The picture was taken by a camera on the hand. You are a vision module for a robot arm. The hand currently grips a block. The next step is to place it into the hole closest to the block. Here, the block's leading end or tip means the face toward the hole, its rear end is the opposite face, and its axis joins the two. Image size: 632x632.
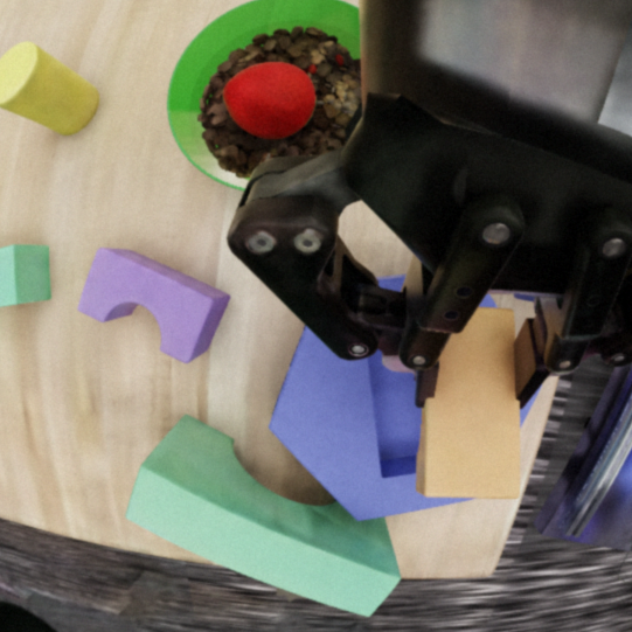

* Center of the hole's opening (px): (413, 405)
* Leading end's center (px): (456, 412)
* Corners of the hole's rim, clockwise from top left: (363, 335), (447, 324), (455, 466), (381, 479)
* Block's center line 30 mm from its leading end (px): (468, 404)
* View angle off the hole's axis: 23 deg
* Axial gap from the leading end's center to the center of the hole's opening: 25.7 mm
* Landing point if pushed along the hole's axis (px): (441, 396)

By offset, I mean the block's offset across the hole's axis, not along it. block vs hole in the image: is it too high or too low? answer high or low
high

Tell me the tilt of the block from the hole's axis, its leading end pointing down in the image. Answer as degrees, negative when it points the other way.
27

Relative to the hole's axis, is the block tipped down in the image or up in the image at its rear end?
Up

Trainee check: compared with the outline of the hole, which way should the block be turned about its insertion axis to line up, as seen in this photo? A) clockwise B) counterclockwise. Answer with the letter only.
B

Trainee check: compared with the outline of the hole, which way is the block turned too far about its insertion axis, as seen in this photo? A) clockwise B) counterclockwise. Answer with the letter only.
A

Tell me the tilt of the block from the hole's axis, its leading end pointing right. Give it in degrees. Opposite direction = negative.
8

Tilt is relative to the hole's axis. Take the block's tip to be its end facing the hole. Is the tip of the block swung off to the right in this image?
Yes.
